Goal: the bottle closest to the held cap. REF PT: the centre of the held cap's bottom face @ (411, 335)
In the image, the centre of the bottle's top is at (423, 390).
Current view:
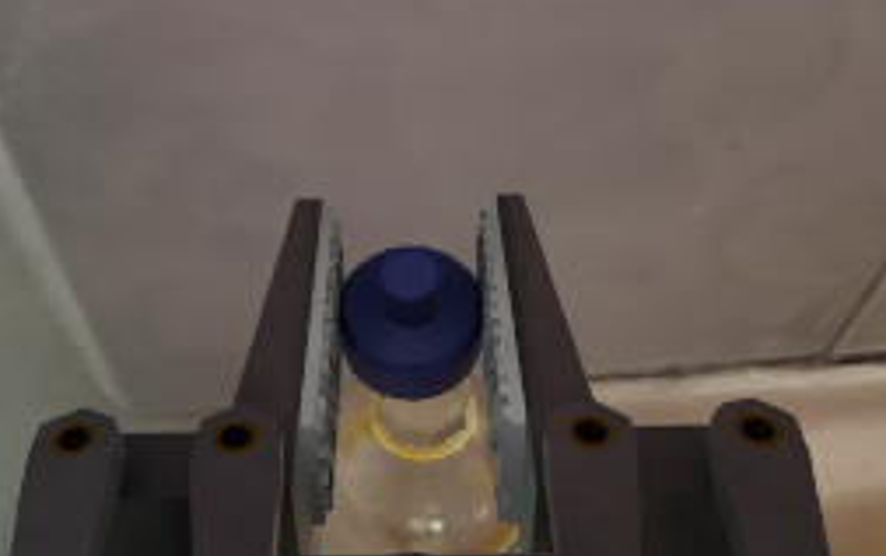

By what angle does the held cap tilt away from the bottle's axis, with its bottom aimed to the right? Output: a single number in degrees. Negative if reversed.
0.7
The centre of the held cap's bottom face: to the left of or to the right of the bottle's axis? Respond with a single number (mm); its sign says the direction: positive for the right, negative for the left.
-2
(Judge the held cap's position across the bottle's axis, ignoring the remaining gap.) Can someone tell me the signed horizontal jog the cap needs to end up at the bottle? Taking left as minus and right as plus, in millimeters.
+2 mm
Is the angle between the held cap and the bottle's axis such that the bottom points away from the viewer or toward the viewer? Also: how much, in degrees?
6.1° away
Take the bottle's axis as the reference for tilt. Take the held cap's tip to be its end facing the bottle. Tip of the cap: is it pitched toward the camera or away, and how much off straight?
Away, 6.1°
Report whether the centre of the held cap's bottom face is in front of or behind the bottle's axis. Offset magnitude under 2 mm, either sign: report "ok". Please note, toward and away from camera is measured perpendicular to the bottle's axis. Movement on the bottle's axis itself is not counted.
in front
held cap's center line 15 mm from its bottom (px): (410, 295)
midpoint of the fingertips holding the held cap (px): (410, 261)
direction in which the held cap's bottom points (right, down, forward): [0.04, 0.45, 0.89]
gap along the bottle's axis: 26 mm
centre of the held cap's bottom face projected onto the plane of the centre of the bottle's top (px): (411, 403)
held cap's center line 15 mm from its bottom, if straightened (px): (411, 287)
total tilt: 6.2°
